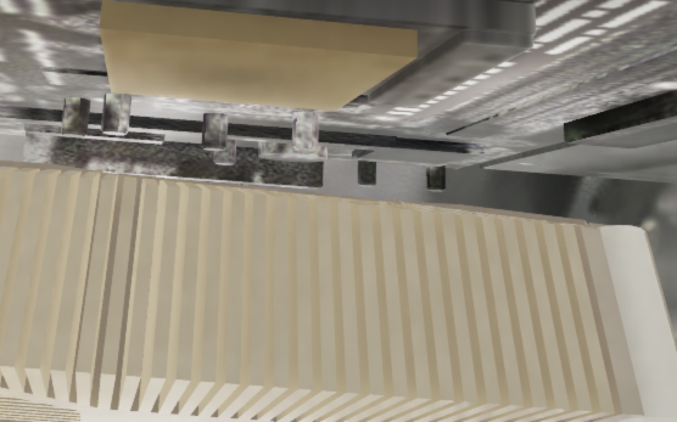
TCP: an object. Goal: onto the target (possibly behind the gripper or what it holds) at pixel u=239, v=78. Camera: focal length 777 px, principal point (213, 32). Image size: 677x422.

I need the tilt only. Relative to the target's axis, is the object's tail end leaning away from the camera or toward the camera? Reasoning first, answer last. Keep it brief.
If it were straight, the object would be seen about 88° from end-on
It's seen about 70° from end-on
Its tail end leans 88 - 70 = 18° toward the camera, so its leading end points away from the camera
So: toward

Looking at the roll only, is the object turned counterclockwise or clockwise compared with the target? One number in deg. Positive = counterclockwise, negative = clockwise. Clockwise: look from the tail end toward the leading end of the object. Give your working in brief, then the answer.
Across its leading end, its midline runs from (75, 213) to (379, 242)
Matched to the target, that would run from (75, 214) to (380, 241)
So it's rolled about 1° clockwise
So: -1

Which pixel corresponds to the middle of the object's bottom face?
(230, 227)

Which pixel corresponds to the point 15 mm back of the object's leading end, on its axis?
(225, 340)

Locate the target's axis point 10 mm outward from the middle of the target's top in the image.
(235, 145)

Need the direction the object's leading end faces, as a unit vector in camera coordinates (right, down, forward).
[0.05, -0.83, 0.56]

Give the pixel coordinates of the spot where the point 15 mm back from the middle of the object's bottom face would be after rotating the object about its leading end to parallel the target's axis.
(223, 343)

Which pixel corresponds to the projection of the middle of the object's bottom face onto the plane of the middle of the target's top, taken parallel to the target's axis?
(238, 76)

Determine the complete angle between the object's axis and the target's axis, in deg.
18

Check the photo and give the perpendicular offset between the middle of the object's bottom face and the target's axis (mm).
0.8
